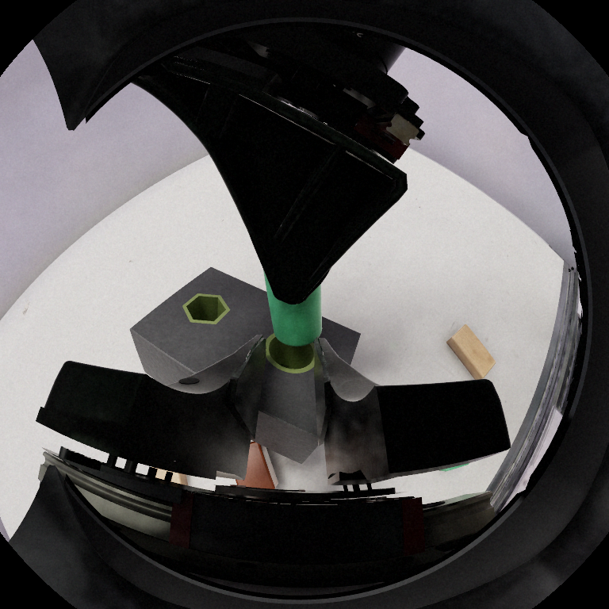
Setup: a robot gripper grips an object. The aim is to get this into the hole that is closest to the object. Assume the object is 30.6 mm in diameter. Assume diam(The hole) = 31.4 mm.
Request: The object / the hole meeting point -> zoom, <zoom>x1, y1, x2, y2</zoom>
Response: <zoom>250, 300, 360, 410</zoom>
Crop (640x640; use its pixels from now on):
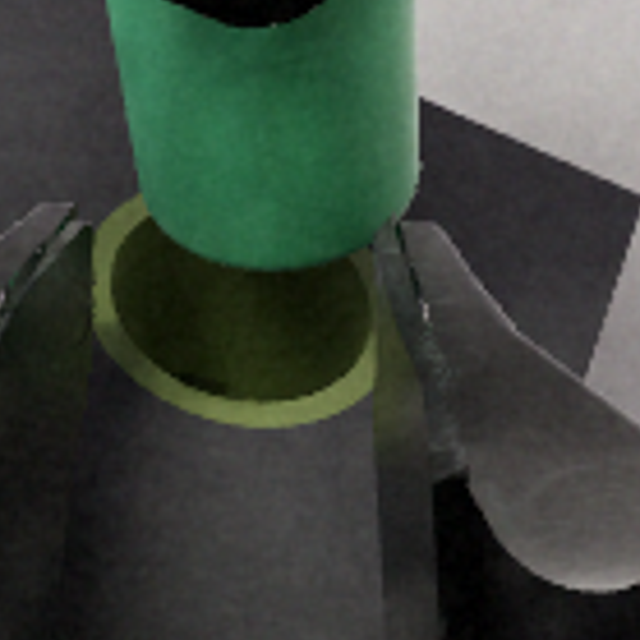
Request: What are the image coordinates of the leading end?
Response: (280, 177)
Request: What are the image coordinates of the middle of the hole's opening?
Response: (242, 295)
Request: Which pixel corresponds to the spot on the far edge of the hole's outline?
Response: (270, 204)
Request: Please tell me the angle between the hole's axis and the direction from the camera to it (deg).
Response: 41
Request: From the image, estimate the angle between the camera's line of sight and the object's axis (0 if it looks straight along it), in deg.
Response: 47
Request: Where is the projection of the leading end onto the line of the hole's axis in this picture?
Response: (275, 186)
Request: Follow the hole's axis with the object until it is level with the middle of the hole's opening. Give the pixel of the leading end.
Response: (246, 286)
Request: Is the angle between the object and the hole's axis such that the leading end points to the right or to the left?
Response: right
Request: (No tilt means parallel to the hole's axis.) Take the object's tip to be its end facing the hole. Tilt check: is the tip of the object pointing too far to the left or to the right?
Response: right
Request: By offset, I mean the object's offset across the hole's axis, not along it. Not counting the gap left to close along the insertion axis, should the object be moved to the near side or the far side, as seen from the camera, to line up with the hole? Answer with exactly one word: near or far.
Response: near
